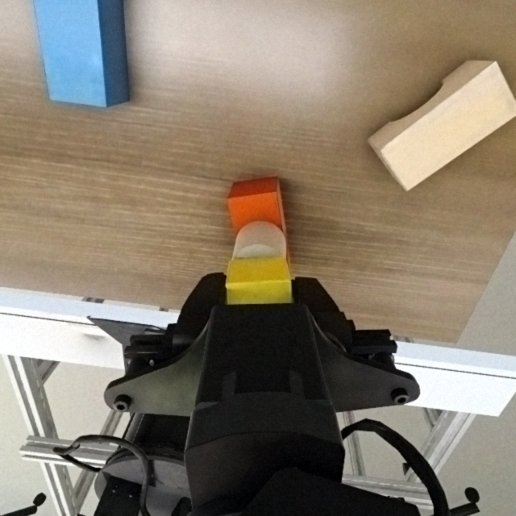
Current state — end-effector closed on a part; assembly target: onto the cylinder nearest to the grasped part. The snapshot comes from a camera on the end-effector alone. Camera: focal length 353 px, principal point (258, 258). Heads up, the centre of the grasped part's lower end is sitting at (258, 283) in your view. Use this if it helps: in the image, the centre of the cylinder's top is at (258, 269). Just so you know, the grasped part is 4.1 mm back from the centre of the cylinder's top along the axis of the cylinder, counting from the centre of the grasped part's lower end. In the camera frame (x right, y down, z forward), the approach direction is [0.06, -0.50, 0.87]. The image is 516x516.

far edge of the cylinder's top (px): (255, 292)
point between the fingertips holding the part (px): (259, 290)
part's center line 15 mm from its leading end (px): (259, 296)
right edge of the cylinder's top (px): (286, 272)
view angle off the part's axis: 24.8 deg
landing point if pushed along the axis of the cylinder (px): (259, 279)
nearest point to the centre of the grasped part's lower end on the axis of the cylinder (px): (257, 273)

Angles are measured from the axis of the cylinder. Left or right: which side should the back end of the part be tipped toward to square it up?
Left

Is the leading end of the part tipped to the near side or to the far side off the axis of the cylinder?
far side

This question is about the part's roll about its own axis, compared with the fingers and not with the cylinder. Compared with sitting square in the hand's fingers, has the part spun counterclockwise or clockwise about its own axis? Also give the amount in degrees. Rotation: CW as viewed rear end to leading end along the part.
1.8 deg counterclockwise

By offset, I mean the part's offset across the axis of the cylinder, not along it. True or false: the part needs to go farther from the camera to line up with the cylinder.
False

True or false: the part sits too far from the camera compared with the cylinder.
True
